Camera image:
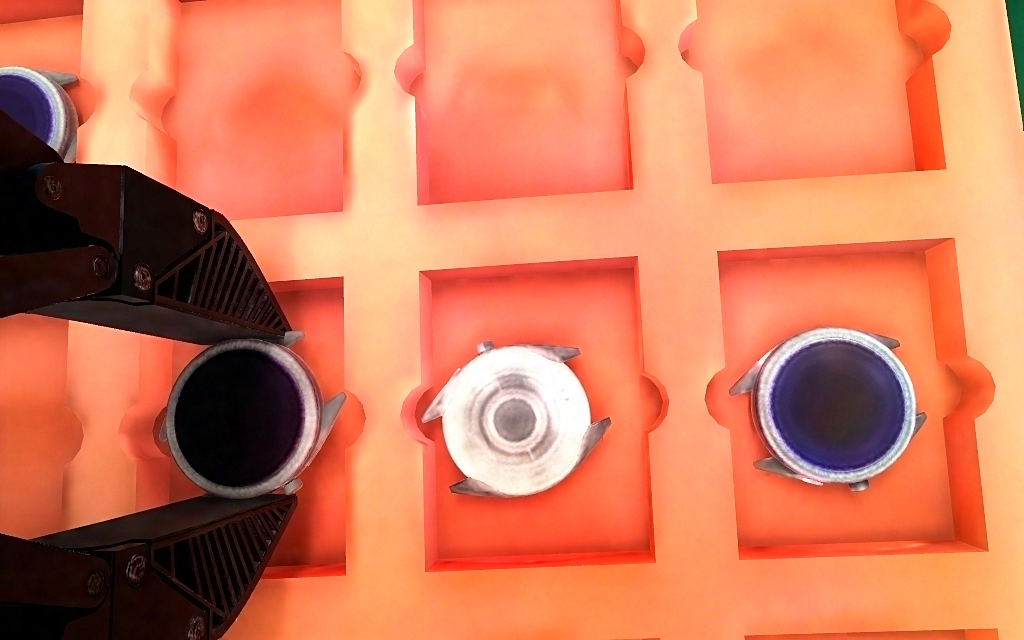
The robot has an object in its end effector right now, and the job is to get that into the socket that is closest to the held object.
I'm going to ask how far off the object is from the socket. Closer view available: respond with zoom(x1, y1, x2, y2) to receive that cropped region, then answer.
zoom(0, 40, 600, 640)
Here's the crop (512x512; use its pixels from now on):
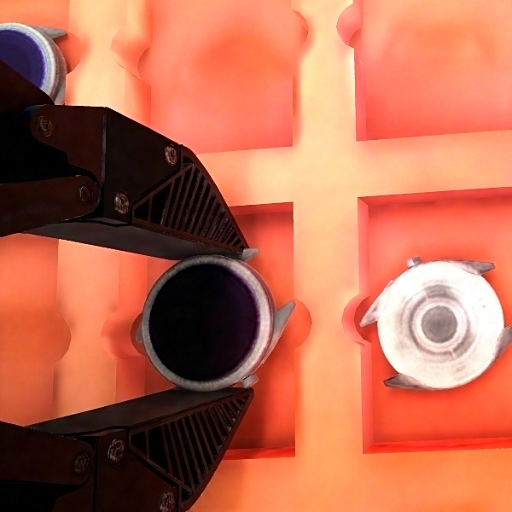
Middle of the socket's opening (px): (205, 331)
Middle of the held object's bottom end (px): (218, 321)
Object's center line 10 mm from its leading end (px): (203, 321)
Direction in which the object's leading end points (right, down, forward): [0.09, 0.13, 0.99]
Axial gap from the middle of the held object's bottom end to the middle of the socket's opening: 1.6 mm
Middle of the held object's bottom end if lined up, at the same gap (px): (202, 331)
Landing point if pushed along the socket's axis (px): (220, 321)
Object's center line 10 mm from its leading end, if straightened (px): (203, 322)

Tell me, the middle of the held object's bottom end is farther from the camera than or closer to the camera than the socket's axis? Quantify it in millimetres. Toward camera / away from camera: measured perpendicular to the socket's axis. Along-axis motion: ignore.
5.4 mm closer

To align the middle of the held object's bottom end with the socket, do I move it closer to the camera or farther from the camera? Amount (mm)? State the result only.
5.4 mm farther

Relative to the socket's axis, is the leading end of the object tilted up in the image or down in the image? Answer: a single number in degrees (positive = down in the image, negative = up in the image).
1
